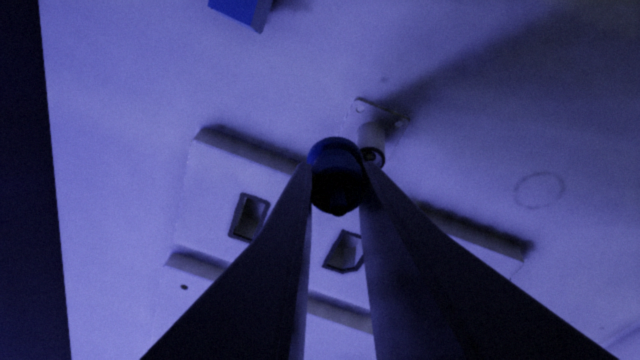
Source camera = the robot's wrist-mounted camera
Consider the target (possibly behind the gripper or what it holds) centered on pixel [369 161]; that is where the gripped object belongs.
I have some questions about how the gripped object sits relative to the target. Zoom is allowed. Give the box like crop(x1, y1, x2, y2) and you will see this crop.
crop(260, 100, 410, 250)
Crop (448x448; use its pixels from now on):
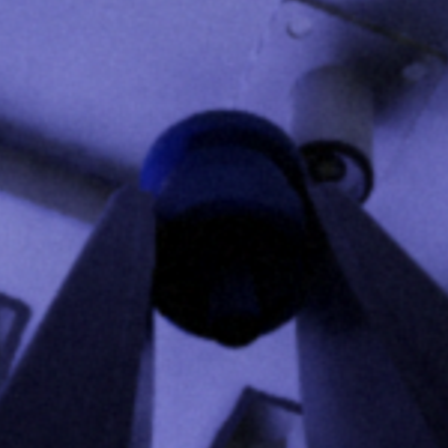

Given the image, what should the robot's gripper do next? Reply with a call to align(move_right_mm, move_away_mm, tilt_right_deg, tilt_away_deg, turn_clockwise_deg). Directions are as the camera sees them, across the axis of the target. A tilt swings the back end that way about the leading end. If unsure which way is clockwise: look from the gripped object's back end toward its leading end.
align(9.2, 1.1, -9, 3, 0)

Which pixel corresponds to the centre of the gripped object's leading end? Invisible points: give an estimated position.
(222, 181)

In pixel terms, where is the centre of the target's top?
(327, 182)

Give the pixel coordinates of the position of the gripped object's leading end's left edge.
(139, 178)

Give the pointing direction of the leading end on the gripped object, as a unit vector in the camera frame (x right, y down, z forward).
[-0.03, -0.54, 0.84]

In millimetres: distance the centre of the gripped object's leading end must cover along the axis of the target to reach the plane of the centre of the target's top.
3.4 mm

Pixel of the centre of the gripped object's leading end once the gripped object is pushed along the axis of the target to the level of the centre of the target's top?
(226, 160)

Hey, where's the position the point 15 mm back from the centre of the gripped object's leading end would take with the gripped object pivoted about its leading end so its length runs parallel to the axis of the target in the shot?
(203, 286)

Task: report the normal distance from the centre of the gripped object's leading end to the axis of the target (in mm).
9.3
